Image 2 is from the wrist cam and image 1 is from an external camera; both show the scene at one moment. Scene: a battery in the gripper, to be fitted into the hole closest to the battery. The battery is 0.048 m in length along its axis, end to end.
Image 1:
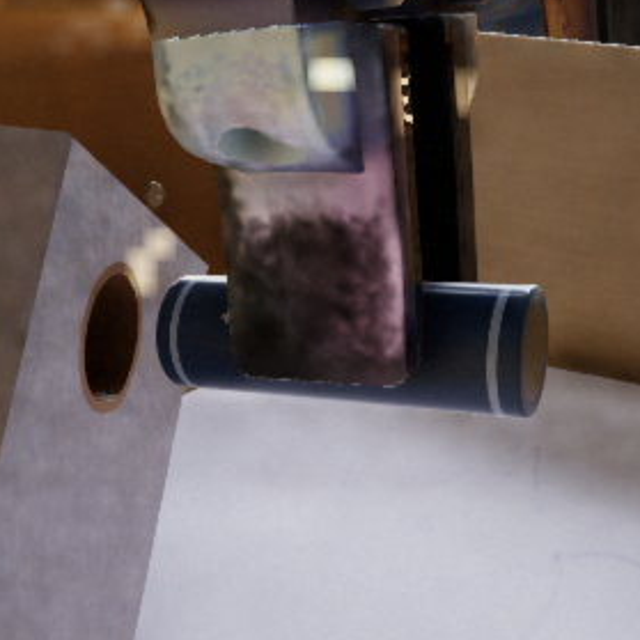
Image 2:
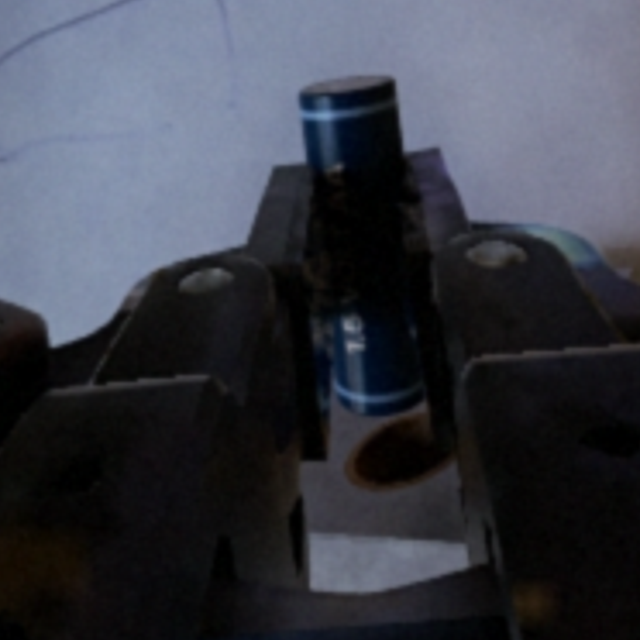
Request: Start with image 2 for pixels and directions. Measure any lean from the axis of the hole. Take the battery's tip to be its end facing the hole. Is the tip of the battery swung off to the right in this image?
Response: No.
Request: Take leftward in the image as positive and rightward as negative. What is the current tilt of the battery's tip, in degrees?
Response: 11.8°
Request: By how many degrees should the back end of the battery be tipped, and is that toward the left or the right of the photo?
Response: 11.8°, toward the left.
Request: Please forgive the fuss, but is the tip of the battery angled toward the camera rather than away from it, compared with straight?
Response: No
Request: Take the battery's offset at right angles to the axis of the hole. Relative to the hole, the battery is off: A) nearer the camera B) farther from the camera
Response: A
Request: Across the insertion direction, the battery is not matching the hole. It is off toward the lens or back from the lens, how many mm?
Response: Toward the lens, 2.2 mm.
